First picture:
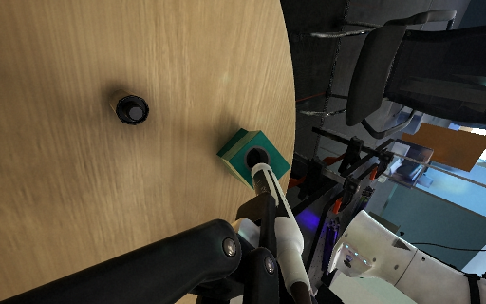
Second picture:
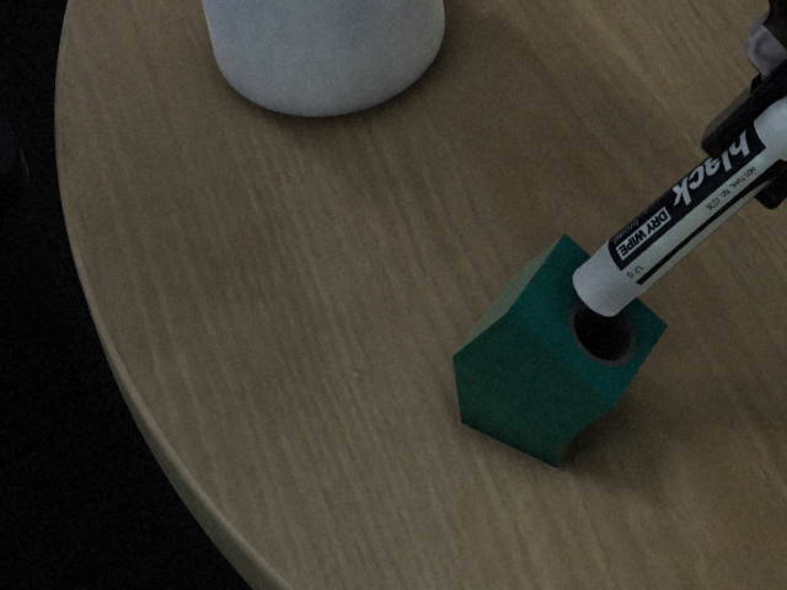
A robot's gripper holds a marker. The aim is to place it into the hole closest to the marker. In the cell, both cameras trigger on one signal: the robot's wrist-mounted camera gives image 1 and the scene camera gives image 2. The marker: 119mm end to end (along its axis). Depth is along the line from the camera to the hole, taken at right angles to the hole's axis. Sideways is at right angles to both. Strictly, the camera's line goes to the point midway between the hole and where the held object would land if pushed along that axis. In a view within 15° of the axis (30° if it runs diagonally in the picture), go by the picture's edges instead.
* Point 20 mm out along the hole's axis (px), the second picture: (636, 306)
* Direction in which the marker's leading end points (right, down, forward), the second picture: [-0.58, 0.55, 0.60]
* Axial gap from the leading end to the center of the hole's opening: 4.8 mm
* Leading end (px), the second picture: (594, 293)
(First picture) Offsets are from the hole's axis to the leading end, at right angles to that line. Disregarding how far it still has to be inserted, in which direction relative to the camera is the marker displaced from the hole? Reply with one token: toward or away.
away
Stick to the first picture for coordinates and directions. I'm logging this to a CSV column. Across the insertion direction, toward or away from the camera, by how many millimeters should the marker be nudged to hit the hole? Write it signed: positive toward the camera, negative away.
6.2
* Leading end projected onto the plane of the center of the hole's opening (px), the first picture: (260, 172)
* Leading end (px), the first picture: (262, 173)
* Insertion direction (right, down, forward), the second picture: [-0.44, 0.39, 0.81]
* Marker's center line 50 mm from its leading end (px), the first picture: (271, 201)
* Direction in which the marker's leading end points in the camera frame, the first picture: [-0.03, -0.25, 0.97]
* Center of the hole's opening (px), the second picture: (602, 331)
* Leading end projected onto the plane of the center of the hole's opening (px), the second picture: (587, 298)
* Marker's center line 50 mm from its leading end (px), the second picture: (702, 200)
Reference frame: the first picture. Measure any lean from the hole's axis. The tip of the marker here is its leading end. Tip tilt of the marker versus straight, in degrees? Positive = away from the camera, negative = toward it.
+9°
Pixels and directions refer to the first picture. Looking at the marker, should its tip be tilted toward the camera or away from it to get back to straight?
toward
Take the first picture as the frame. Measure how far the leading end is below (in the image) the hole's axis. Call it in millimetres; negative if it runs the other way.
9.6
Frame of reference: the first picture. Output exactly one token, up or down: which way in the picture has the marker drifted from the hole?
down
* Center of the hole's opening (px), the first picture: (257, 159)
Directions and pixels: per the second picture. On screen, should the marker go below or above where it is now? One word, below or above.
below
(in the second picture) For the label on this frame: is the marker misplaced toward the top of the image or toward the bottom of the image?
Top
